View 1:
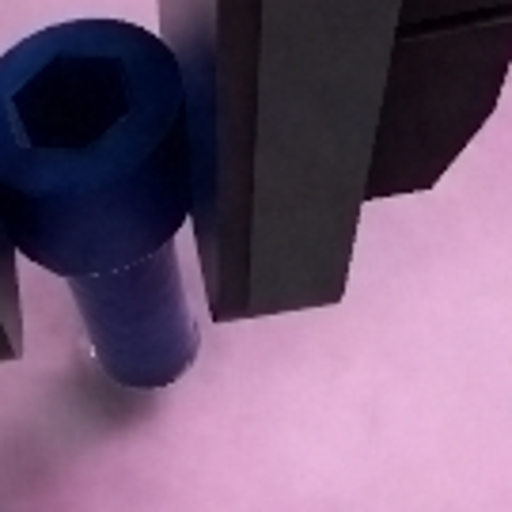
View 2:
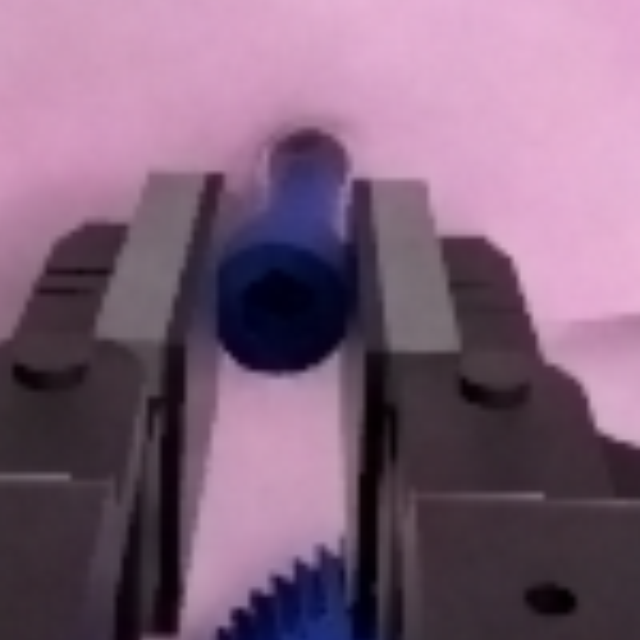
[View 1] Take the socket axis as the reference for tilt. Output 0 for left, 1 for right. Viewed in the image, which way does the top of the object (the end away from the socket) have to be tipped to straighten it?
1
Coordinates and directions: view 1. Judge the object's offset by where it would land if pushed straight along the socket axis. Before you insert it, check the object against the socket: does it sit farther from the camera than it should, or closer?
Closer
